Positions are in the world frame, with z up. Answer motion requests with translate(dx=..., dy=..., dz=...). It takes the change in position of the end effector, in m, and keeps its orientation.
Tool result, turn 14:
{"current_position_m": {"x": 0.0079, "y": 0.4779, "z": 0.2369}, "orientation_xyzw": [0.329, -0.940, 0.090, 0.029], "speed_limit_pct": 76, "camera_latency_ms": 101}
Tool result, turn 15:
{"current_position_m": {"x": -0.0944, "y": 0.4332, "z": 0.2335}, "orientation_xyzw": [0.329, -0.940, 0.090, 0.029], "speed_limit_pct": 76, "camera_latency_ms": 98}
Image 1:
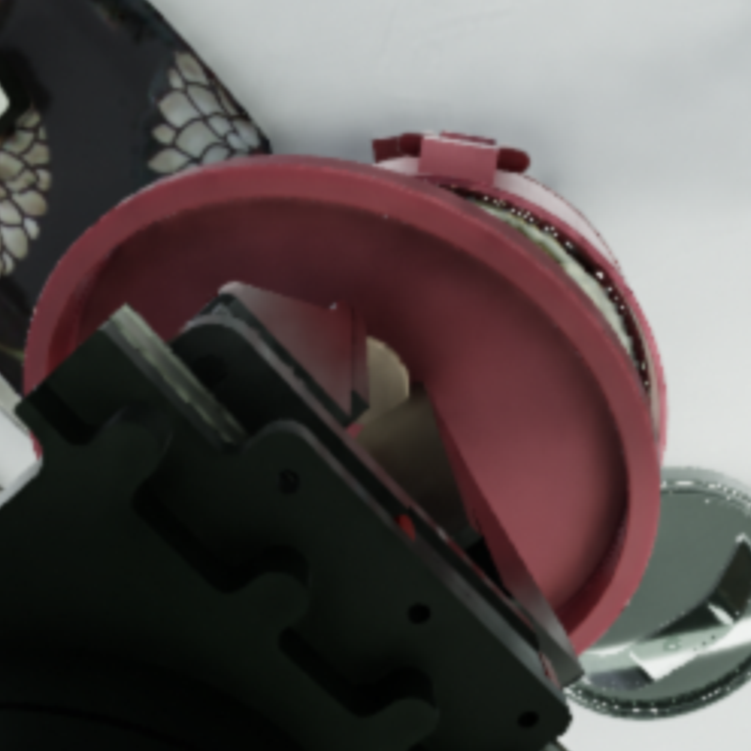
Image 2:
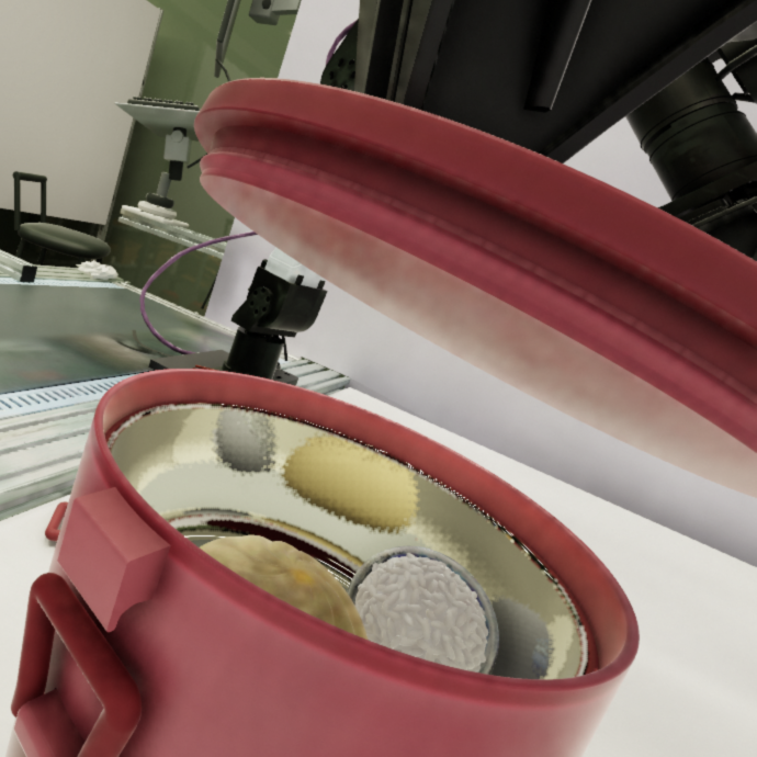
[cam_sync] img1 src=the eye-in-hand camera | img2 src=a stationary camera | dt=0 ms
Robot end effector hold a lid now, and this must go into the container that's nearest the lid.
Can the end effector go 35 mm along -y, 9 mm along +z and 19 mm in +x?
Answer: translate(dx=0.0190, dy=-0.0350, dz=0.0090)

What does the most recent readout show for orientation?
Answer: [0.329, -0.940, 0.090, 0.029]
